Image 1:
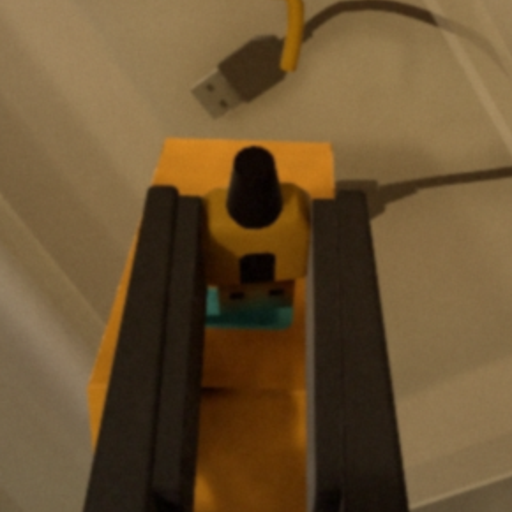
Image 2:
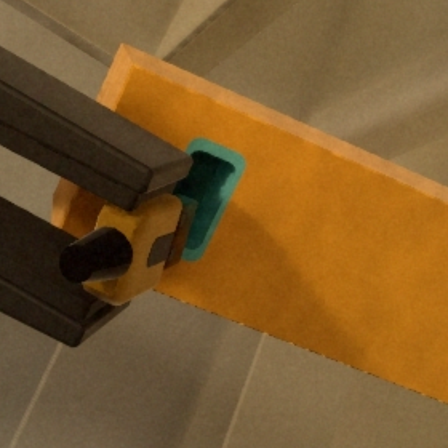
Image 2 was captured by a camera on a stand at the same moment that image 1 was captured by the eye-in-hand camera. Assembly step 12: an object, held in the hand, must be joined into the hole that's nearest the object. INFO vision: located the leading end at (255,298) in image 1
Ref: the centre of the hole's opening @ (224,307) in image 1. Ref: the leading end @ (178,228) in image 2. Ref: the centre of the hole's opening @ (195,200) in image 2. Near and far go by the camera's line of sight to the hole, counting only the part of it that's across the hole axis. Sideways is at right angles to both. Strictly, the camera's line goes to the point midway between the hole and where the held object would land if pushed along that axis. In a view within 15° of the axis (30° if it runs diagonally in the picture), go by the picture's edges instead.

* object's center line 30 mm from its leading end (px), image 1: (254,200)
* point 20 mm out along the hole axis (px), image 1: (223,199)
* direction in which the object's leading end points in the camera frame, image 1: [-0.03, 0.50, 0.86]
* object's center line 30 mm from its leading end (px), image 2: (105,253)
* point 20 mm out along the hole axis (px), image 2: (214,239)
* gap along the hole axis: 3 mm
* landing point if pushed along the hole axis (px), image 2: (175,222)
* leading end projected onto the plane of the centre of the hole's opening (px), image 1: (255,314)

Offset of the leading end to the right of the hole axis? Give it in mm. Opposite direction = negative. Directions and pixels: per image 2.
-5

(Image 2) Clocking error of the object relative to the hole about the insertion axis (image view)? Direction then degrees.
CCW 8 deg

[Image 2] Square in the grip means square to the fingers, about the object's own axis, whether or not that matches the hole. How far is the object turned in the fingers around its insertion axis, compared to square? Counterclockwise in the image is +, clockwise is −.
7°

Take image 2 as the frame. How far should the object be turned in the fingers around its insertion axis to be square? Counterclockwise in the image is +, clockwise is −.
-7°

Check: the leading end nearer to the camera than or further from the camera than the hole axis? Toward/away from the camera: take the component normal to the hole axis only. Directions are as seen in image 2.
further

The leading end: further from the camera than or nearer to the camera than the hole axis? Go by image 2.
further

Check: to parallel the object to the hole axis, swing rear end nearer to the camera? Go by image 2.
no

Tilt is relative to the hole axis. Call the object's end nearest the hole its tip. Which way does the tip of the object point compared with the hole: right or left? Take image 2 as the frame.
Right
